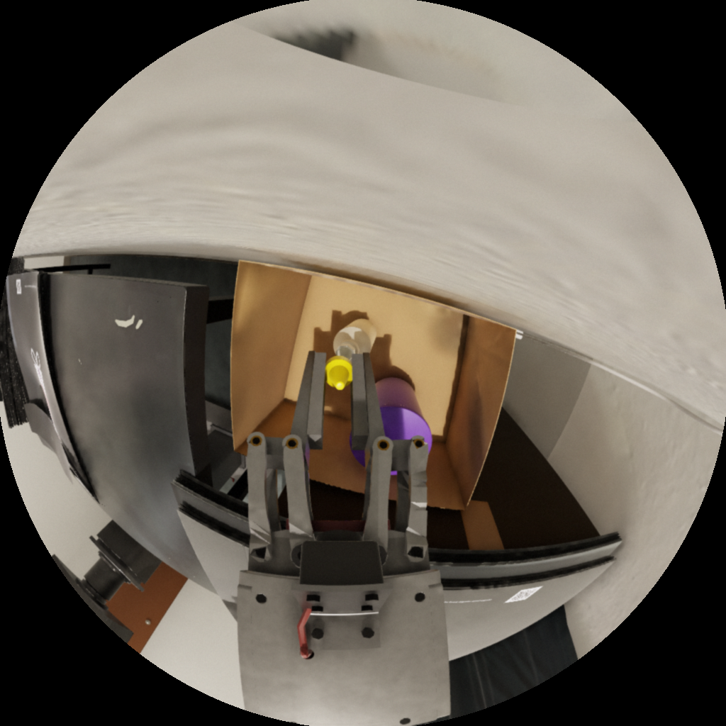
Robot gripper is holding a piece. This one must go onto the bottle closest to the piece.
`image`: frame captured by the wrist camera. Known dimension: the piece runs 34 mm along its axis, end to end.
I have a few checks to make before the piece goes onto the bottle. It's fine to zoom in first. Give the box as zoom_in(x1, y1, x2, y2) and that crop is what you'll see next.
zoom_in(290, 310, 390, 410)
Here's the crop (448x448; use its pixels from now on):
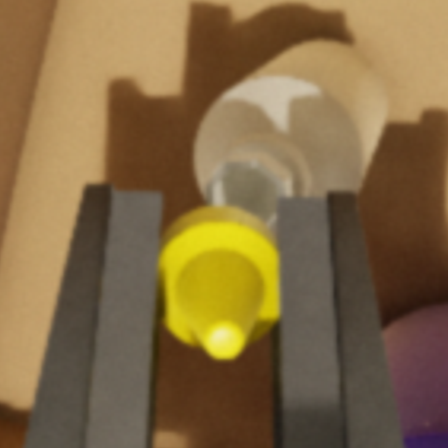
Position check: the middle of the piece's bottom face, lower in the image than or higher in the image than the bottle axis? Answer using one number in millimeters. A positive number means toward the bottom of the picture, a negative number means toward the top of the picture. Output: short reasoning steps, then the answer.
Leading end at (218, 266), bottle at (245, 201)
Gap along the axis ≈ 26.5 mm
Pushed straight on, it lands at (248, 224)
Its miss has a component of 22.6 px toward the bottom of the picture
Scale that way ≈ 5.47 px/mm
Offset = 22.6 / 5.47 = 4.1 mm
So: +4.1
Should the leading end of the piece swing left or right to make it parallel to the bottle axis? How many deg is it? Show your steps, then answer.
Leading end at (218, 266)
30 mm back along its center line: (223, 331)
If it were straight, that would be at (171, 331)
The difference has a component of 51.0 px right
At about 7.45 px/mm, that's 51.0 / 7.45 = 6.8 mm
Its rear end leans asin(6.8 / 30) = 13° that way, so its leading end points left
So: 13° right
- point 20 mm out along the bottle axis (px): (222, 230)
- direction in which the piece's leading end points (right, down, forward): [-0.11, -0.26, 0.96]
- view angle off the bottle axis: 17°
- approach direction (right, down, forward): [0.12, -0.26, 0.96]
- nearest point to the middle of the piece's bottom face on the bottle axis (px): (214, 240)
